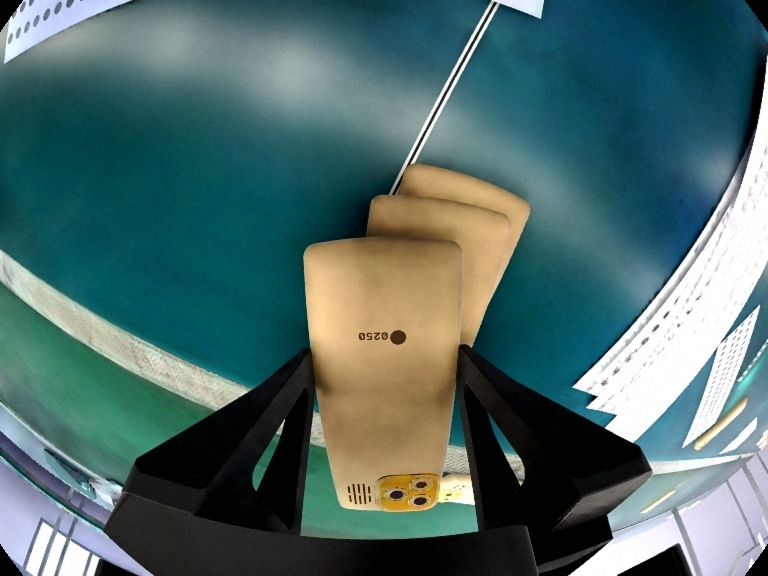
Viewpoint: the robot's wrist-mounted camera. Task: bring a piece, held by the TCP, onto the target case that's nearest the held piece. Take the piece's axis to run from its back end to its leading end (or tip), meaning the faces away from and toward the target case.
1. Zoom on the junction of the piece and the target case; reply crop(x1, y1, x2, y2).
crop(170, 100, 620, 550)
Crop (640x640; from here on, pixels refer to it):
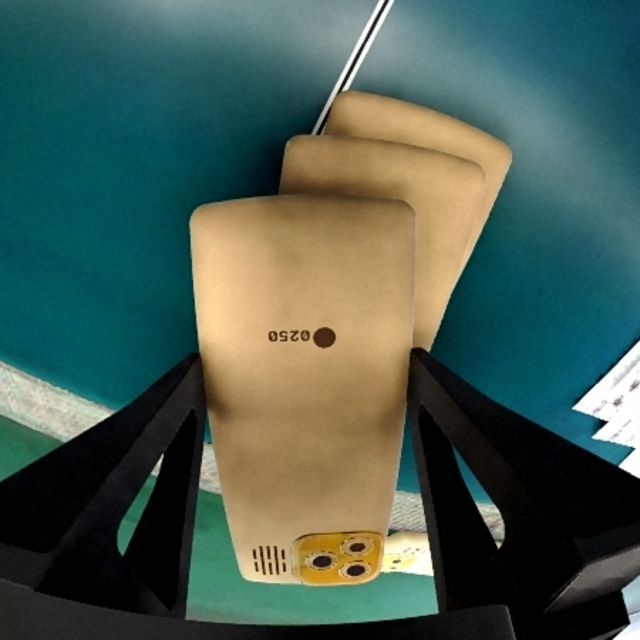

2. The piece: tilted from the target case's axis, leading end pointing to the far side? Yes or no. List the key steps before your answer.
Leading end at [307, 435]
10 mm back along its center line: [308, 456]
If it were straight, that would be at [308, 463]
The difference has a component of 5.5 px to the near side
At about 2.02 px/mm, that's 5.5 / 2.02 = 2.7 mm
Its back end leans asin(2.7 / 10) = 16° that way, so its leading end points to the far side
So: Yes

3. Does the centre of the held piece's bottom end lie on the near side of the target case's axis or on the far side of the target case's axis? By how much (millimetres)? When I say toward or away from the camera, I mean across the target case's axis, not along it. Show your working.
Leading end at [307, 435], target case at [350, 365]
Gap along the axis ≈ 21.2 mm
Pushed straight on, it lands at [306, 383]
Its miss has a component of 14.5 px to the far side
Scale that way ≈ 2.21 px/mm
Offset = 14.5 / 2.21 = 6.6 mm
So: Far side, 6.6 mm

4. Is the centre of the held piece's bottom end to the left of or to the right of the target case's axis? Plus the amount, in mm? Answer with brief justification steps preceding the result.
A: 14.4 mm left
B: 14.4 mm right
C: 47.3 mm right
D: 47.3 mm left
Leading end at [307, 435], target case at [350, 365]
Gap along the axis ≈ 21.2 mm
Pushed straight on, it lands at [306, 383]
Its miss has a component of 45.5 px left
Scale that way ≈ 3.15 px/mm
Offset = 45.5 / 3.15 = 14.4 mm
So: A

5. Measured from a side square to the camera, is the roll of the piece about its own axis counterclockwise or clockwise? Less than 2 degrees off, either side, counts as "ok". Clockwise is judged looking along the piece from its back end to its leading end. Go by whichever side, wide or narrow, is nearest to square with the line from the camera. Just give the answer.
ok

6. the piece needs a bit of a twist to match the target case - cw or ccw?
cw

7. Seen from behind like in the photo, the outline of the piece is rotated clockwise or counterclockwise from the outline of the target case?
counterclockwise

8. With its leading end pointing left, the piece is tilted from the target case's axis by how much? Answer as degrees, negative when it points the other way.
1

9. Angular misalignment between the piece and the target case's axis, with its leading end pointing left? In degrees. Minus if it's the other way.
1
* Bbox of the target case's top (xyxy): [263, 155, 483, 476]
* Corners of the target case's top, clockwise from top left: [295, 155], [483, 181], [378, 476], [263, 472]
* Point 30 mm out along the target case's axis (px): [360, 441]
